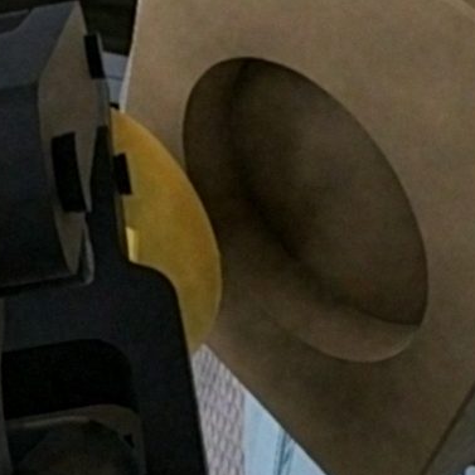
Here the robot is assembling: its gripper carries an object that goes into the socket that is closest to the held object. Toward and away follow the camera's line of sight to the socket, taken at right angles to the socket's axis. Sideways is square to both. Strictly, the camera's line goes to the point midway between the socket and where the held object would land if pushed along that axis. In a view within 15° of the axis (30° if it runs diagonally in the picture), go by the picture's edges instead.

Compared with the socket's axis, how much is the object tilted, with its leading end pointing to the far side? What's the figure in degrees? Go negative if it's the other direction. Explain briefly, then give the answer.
If it were straight, the object would be seen about 62° from end-on
It's seen about 63° from end-on
Its tail end leans 63 - 62 = 1° to the far side, so its leading end points to the near side
Answer: -1

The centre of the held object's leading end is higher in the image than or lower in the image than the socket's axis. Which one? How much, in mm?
higher, 11.0 mm

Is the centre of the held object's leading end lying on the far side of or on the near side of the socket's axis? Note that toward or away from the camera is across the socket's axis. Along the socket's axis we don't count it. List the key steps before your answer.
Leading end at (149, 210), socket at (292, 211)
Gap along the axis ≈ 8.3 mm
Pushed straight in, it lands at (188, 188)
Its miss has a component of 77.1 px to the far side
Scale that way ≈ 3.48 px/mm
Offset = 77.1 / 3.48 = 22.2 mm
Answer: far side
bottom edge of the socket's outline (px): (382, 359)
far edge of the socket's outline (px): (217, 250)
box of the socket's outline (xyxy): [182, 56, 428, 361]
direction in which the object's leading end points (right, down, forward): [0.79, -0.38, 0.48]
